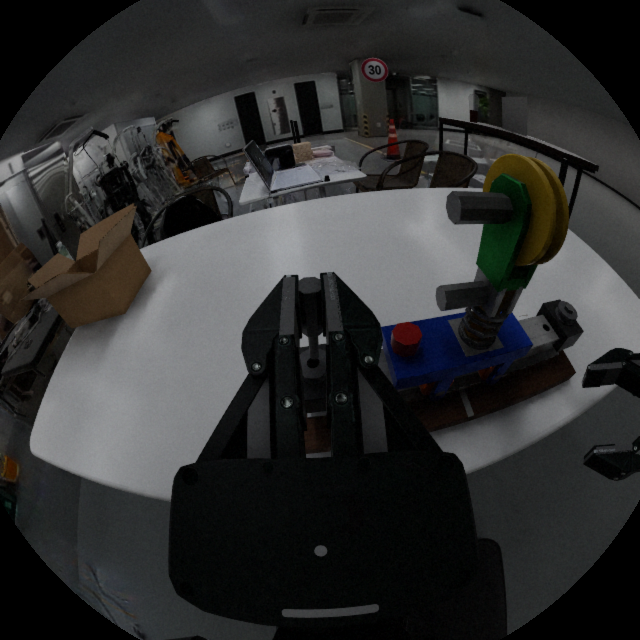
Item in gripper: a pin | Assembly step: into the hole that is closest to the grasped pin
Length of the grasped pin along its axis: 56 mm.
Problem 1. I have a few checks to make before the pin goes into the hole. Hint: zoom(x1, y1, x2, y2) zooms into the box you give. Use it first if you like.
zoom(270, 310, 370, 410)
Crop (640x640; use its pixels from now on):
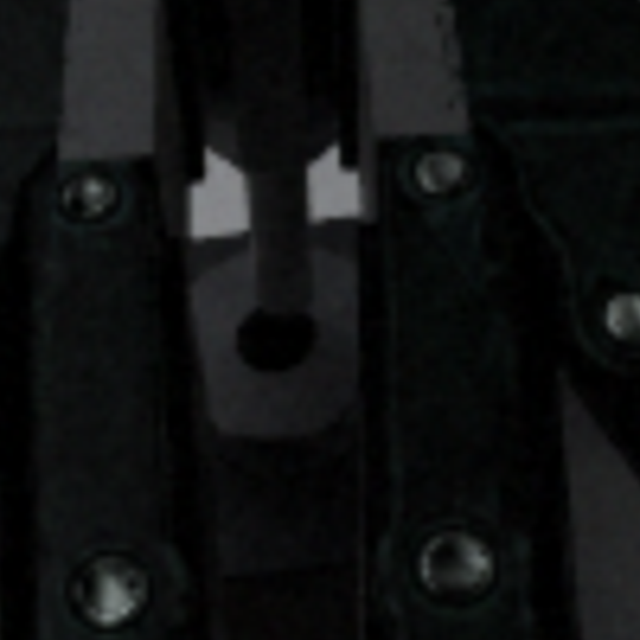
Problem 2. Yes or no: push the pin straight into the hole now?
No. Swing the pin's tail end 7° to the left and 3° nearer to the camera, pivoting on its lower end. Shift the pin 2.0 mm to the left and 1.4 mm nearer to the camera. Then guide it straight in.
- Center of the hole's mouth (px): [275, 337]
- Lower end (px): [285, 299]
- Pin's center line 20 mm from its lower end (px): [275, 161]
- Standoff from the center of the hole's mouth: 4.1 mm
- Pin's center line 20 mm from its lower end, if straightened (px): [250, 175]
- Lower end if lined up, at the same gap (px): [269, 315]
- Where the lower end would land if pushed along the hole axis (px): [291, 321]
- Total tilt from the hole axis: 8°
